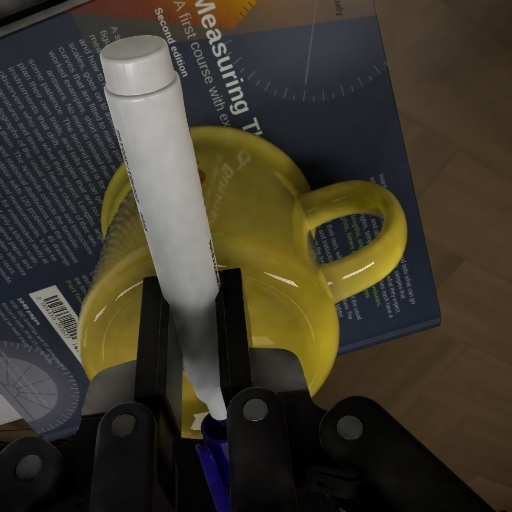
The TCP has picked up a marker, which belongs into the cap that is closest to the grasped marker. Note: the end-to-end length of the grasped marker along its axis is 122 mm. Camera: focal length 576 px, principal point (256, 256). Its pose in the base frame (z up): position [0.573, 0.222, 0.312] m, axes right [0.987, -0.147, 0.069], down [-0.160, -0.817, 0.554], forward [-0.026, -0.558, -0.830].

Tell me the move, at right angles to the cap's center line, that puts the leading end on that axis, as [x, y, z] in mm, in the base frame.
[-1.6, -0.1, -6.8]
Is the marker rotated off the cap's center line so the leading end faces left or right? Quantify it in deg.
0°
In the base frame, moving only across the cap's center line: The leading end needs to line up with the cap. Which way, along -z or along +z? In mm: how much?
6.8 mm -z
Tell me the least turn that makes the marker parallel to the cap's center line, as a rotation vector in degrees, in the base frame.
[-7, 0, 1]
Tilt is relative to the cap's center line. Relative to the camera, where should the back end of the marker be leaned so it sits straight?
Away from the camera
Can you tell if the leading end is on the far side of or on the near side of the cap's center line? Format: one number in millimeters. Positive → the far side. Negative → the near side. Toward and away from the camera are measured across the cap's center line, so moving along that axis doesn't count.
-7.0
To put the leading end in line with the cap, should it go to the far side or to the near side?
Far side
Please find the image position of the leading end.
(224, 424)
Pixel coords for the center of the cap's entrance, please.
(223, 424)
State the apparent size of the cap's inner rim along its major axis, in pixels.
39
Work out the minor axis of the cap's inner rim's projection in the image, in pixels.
30
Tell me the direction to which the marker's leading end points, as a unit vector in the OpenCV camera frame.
[0.10, 0.76, 0.64]
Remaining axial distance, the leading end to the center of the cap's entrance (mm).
7.6 mm
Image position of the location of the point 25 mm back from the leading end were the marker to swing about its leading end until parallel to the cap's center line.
(210, 367)
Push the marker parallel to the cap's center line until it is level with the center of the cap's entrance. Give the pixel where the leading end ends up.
(228, 439)
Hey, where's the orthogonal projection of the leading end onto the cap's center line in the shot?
(219, 408)
